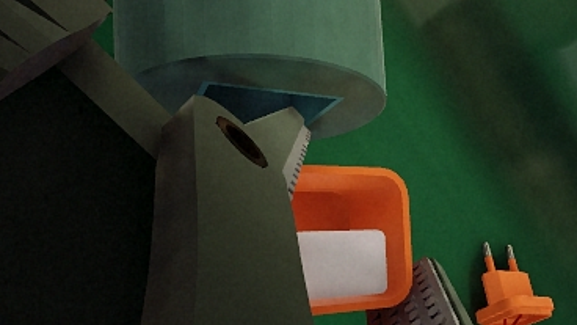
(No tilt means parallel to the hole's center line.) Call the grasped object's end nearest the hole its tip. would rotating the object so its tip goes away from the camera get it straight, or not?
yes
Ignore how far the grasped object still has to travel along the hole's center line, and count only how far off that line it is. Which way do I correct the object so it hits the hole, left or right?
left
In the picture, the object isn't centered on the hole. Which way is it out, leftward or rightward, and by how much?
Rightward, 15.4 mm
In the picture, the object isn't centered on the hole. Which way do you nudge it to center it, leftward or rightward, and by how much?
Leftward, 15.4 mm
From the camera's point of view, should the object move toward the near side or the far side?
Toward the far side.
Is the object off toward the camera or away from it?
toward
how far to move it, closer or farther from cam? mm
farther, 13.6 mm
